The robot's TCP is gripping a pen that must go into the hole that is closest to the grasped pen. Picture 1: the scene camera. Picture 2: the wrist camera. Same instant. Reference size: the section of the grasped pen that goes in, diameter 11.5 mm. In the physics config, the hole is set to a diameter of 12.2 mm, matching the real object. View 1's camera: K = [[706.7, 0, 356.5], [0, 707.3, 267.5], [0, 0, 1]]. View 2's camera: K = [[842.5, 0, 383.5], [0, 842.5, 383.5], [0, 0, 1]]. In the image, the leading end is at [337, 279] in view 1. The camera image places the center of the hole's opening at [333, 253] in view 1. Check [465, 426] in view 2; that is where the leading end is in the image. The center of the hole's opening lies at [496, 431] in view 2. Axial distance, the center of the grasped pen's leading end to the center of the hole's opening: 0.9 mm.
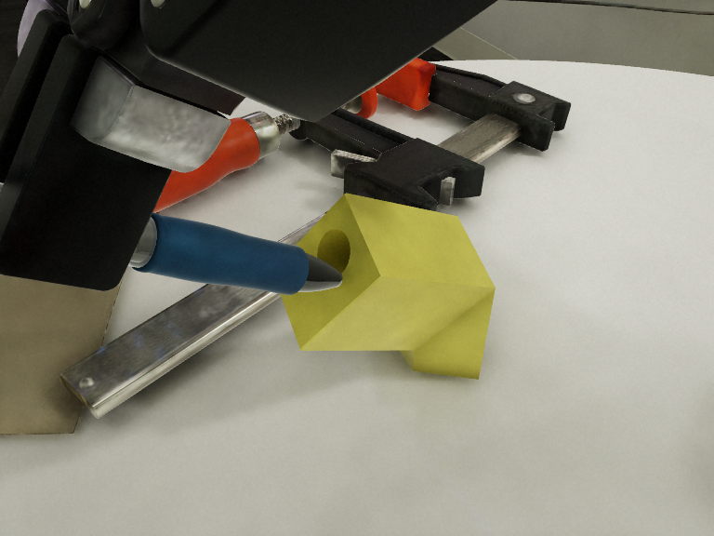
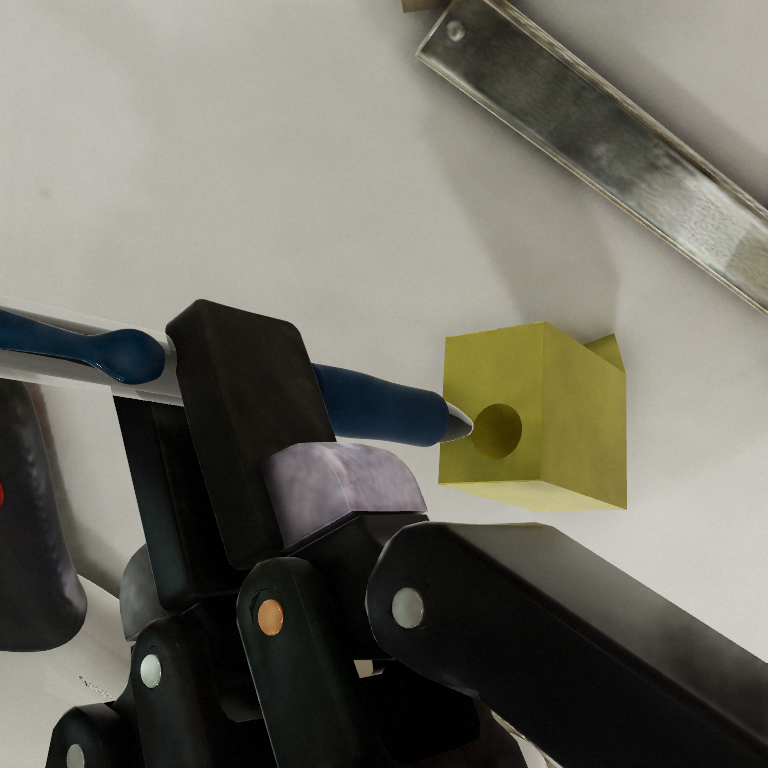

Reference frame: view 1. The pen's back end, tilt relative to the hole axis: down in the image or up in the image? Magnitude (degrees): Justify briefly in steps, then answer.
Leading end at [337, 279]
50 mm back along its center line: [161, 244]
If it were straight, that would be at [149, 262]
The difference has a component of 19.0 px up in the image
At about 5.16 px/mm, that's 19.0 / 5.16 = 3.7 mm
Its back end leans asin(3.7 / 50) = 4° that way, so its leading end points down in the image
Answer: Up, 4°
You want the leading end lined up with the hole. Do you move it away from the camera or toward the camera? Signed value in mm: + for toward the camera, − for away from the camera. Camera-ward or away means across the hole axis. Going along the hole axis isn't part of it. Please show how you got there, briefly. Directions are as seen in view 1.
View 1: leading end at [337, 279], hole at [333, 253]
View 2: leading end at [465, 426], hole at [496, 431]
Let g be the gap along the axis, d the offset away from view 1's camera, and s the offset downward in view 1
s ≈ 6.3 mm
In view 1 it looks -1.7 mm out along the axis: 0.74 g + 0.67 d - 0.02 s = -1.7
In view 2 it looks 1.6 mm across the axis (down is positive): -0.96 d - 0.27 s = 1.6
Solving: g = 1.0 mm, d = -3.4 mm
Answer: -3.4
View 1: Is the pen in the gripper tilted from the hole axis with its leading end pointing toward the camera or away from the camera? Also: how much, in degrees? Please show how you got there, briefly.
If it were straight, the pen would be seen about 48° from end-on
It's seen about 43° from end-on
Its back end leans 48 - 43 = 5° toward the camera, so its leading end points away from the camera
Answer: Away, 5°
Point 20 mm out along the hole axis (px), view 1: [268, 245]
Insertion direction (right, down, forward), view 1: [0.72, 0.08, 0.69]
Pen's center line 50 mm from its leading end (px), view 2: [313, 396]
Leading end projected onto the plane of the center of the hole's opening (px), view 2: [468, 427]
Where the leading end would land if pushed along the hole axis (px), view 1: [339, 279]
